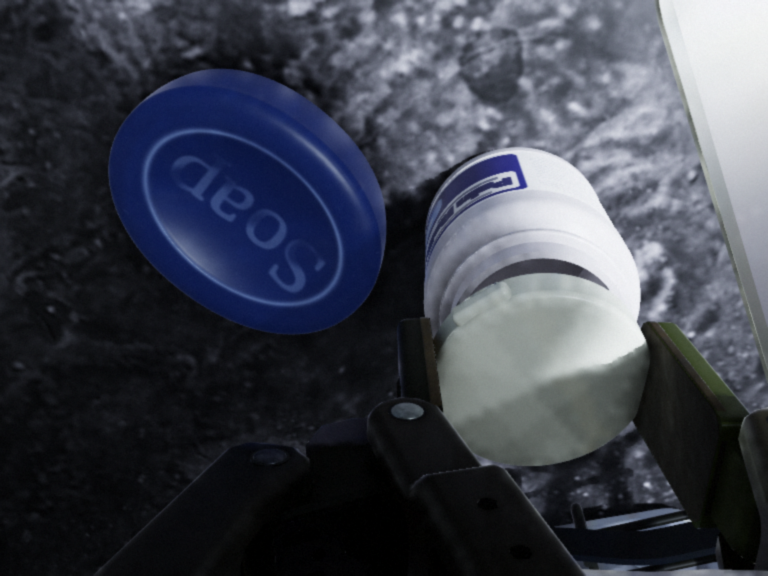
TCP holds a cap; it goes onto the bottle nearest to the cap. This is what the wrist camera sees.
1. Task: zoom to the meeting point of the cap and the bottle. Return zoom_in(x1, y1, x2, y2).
zoom_in(320, 216, 680, 576)
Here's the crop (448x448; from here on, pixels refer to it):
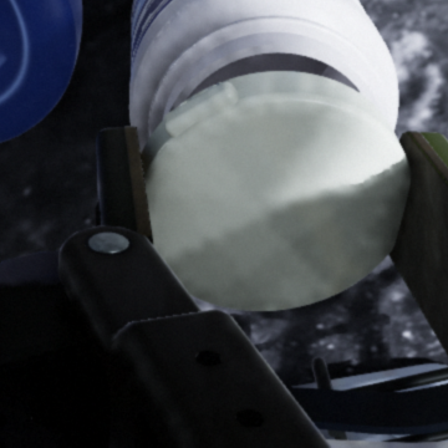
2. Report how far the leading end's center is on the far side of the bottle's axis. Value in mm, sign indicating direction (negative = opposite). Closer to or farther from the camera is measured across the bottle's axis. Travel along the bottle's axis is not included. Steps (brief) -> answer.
Leading end at (266, 183), bottle at (272, 147)
Gap along the axis ≈ 7.3 mm
Pushed straight on, it lands at (261, 162)
Its miss has a component of 12.2 px farther from the camera
Scale that way ≈ 5.27 px/mm
Offset = 12.2 / 5.27 = 2.3 mm
So: 2.3
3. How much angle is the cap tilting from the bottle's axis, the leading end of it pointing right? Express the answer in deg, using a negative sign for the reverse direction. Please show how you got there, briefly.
Leading end at (266, 183)
10 mm back along its center line: (276, 222)
If it were straight, that would be at (274, 214)
The difference has a component of 0.6 px right
At about 6.55 px/mm, that's 0.6 / 6.55 = 0.1 mm
Its tail end leans asin(0.1 / 10) = 1° that way, so its leading end points left
So: -1
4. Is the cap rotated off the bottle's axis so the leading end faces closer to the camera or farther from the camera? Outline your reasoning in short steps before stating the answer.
Leading end at (266, 183)
10 mm back along its center line: (276, 222)
If it were straight, that would be at (274, 214)
The difference has a component of 9.1 px farther from the camera
At about 5.6 px/mm, that's 9.1 / 5.6 = 1.6 mm
Its tail end leans asin(1.6 / 10) = 9° that way, so its leading end points closer to the camera
So: Closer
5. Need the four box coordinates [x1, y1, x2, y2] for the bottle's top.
[161, 44, 385, 241]
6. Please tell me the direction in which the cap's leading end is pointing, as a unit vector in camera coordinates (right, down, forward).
[-0.01, -0.54, 0.84]
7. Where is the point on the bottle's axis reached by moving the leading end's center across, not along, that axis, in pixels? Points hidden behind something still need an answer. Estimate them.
(278, 167)
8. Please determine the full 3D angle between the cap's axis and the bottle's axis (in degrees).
9°
